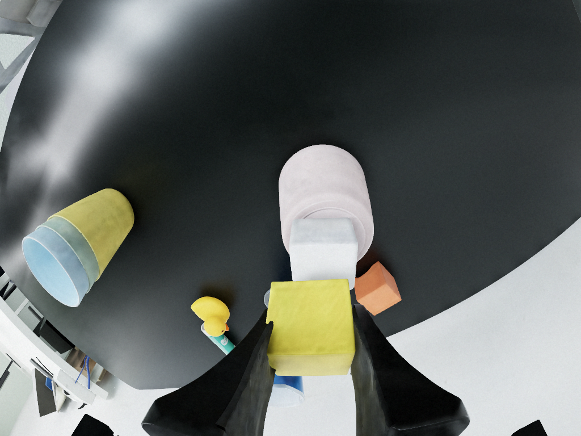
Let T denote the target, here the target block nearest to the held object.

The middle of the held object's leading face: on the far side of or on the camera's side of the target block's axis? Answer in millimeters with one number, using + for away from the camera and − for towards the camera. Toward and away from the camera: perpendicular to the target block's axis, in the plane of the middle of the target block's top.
7.6
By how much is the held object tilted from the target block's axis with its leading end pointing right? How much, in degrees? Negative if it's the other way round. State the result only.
1
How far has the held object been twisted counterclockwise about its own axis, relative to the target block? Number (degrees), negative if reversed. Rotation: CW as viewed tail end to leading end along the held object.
1
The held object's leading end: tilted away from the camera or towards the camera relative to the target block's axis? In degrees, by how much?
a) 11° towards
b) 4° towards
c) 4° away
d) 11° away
a
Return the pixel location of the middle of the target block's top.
(324, 270)
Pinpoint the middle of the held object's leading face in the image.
(311, 299)
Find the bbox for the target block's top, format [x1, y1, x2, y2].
[289, 243, 358, 293]
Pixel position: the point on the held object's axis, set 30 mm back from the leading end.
(310, 358)
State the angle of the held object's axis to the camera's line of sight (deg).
59°
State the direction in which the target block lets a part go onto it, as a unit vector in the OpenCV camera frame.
[0.06, -0.49, 0.87]
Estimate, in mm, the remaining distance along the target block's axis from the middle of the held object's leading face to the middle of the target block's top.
12.8 mm
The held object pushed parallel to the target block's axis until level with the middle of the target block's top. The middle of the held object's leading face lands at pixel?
(311, 282)
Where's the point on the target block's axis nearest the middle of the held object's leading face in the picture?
(325, 288)
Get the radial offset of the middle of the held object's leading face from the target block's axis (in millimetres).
10.1 mm
